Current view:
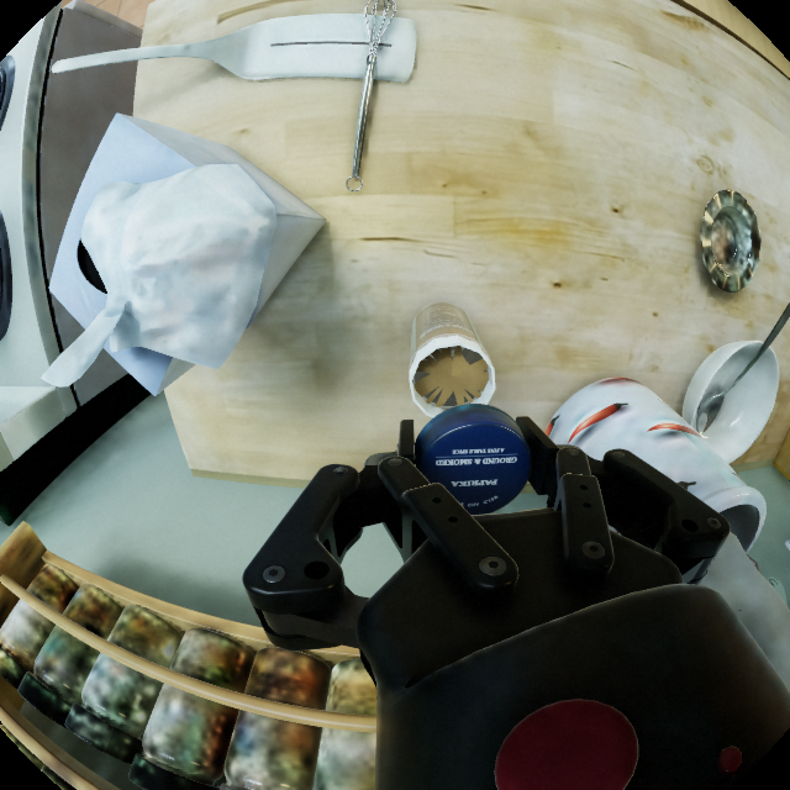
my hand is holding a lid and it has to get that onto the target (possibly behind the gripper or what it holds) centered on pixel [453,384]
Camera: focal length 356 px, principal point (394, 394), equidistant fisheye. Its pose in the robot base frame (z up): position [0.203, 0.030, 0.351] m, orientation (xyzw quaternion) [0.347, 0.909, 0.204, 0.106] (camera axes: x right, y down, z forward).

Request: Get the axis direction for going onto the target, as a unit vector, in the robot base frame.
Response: [0.00, 0.00, -1.00]

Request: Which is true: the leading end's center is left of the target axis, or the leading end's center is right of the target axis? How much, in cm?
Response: 0.02 cm right

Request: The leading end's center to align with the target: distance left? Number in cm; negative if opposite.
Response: 0.02

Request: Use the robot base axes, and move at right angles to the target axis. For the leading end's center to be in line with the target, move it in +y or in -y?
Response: -y

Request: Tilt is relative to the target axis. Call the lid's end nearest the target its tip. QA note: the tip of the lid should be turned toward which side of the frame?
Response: Right

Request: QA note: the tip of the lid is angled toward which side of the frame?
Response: Left

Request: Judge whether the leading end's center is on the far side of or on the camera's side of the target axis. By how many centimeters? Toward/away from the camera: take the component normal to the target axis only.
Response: 1.88 cm to the far side

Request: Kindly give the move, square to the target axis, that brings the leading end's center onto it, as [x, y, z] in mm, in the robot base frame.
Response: [-8.2, -16.9, 0.0]

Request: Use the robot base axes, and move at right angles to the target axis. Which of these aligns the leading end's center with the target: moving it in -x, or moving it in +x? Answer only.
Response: -x

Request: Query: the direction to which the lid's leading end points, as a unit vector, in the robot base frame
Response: [0.06, 0.00, -1.00]

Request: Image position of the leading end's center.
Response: (469, 454)

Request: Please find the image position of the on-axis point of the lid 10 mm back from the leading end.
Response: (472, 467)

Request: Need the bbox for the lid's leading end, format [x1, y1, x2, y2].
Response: [412, 403, 523, 497]

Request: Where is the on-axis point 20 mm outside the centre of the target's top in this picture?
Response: (457, 402)

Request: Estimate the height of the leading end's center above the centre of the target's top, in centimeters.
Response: 3.64

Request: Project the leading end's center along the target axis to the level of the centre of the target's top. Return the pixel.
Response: (460, 415)

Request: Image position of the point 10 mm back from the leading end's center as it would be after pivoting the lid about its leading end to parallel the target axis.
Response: (471, 467)
